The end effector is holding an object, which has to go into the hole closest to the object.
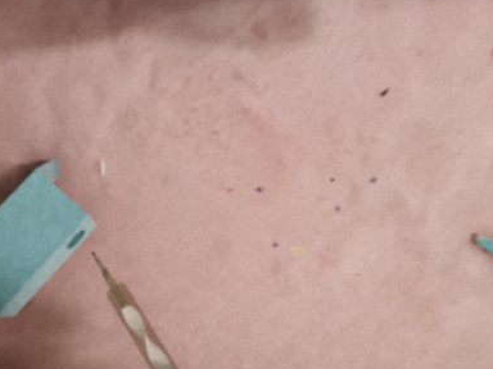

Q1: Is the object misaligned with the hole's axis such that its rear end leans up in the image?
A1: no

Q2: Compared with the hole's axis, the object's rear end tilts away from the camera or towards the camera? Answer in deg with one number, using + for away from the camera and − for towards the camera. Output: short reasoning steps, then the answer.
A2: If it were straight, the object would be seen about 77° from end-on
It's seen about 67° from end-on
Its rear end leans 77 - 67 = 10° towards the camera, so its leading end points away from the camera
So: -10

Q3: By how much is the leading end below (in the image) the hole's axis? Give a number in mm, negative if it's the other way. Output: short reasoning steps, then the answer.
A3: Leading end at (92, 251), hole at (76, 239)
Gap along the axis ≈ 8.1 mm
Pushed straight in, it lands at (77, 238)
Its miss has a component of 1.8 px up in the image
Scale that way ≈ 2.65 px/mm
Offset = 1.8 / 2.65 = 0.7 mm
So: -0.7

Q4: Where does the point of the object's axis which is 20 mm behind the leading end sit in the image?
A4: (119, 296)

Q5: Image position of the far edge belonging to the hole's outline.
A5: (78, 241)

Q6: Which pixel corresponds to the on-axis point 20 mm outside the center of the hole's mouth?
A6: (114, 274)
